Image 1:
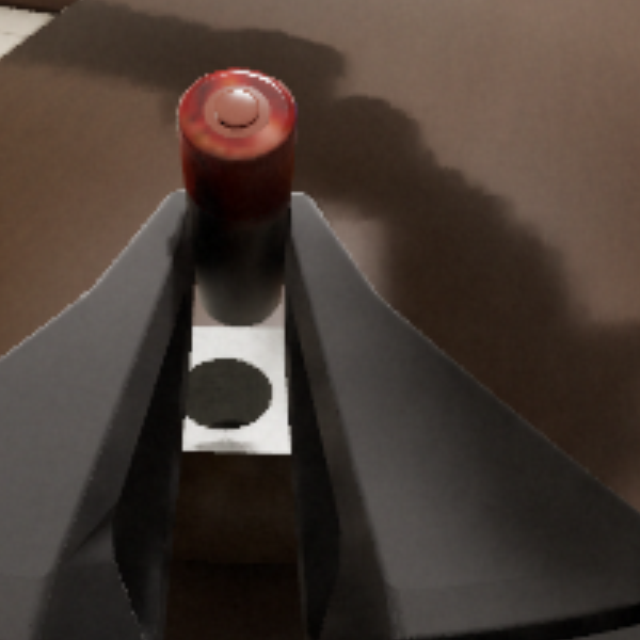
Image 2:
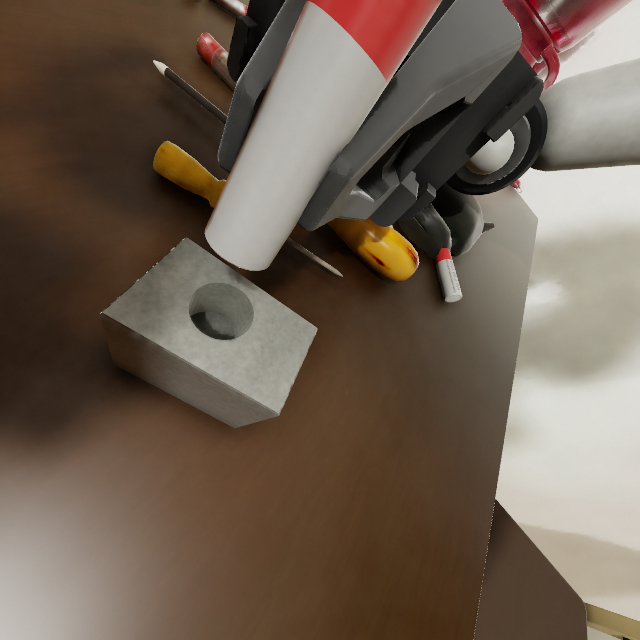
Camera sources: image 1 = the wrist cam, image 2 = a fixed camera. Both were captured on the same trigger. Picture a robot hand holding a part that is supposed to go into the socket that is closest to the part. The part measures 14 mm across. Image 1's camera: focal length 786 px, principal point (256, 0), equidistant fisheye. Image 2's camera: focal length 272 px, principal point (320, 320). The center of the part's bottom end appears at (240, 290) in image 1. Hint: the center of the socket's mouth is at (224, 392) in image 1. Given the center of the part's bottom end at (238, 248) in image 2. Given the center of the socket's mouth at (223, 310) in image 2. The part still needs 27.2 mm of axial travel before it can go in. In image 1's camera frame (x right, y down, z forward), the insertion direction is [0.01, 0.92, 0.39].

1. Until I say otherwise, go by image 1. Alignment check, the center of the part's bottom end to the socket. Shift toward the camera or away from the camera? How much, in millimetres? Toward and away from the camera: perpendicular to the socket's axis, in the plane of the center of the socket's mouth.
0.3 mm toward
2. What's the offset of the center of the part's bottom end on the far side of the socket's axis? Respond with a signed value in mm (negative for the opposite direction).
0.3
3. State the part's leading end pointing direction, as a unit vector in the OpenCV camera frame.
[-0.01, 0.72, 0.69]
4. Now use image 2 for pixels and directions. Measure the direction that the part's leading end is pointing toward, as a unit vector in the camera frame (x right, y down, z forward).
[-0.58, 0.63, 0.52]
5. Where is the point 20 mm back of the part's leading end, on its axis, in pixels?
(288, 157)
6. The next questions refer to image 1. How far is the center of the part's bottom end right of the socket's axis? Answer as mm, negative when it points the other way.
3.5
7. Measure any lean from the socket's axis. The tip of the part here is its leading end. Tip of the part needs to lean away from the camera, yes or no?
No
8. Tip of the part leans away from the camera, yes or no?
Yes
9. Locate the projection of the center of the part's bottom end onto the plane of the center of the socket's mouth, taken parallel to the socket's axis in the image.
(243, 390)
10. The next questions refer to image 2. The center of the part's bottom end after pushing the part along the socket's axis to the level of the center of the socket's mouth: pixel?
(211, 304)
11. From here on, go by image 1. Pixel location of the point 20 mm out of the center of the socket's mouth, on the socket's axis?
(220, 322)
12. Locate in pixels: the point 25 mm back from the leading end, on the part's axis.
(238, 216)
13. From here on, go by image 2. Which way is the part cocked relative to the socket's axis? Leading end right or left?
left
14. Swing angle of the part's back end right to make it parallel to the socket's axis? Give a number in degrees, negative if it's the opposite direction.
-1.5
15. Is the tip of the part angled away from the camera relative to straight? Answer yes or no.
no
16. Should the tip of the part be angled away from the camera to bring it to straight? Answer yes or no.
yes
